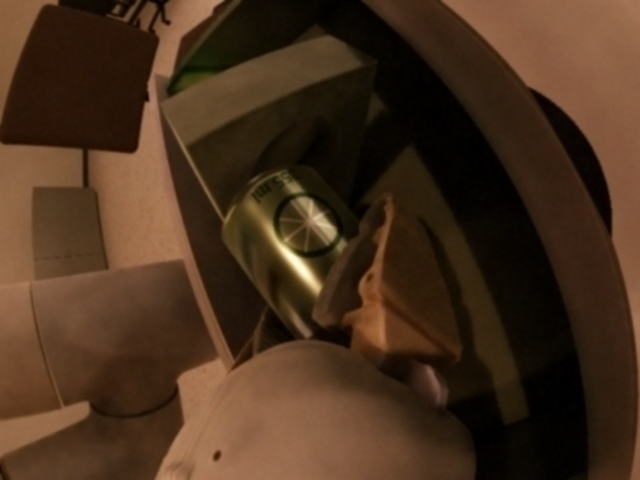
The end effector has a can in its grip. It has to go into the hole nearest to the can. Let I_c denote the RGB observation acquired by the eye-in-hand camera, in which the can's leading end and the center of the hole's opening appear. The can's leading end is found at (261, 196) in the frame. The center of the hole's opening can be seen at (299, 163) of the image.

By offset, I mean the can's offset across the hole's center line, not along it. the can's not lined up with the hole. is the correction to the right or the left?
to the right

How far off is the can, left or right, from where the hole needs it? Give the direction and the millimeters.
29.7 mm left

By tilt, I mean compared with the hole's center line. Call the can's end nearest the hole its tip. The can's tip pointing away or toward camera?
toward

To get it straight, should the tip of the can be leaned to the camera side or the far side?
Lean it 8° to the far side.

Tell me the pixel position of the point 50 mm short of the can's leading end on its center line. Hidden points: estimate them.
(315, 263)

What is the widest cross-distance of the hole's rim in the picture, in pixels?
112 px

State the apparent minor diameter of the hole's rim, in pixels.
62 px

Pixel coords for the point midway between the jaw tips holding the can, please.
(336, 252)

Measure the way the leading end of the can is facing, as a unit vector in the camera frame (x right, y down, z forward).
[-0.63, -0.76, 0.18]

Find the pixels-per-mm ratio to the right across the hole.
1.6

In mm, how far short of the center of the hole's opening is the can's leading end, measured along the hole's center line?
4.8 mm

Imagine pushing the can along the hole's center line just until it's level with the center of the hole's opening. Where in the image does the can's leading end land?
(257, 191)

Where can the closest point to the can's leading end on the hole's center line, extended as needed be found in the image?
(304, 168)
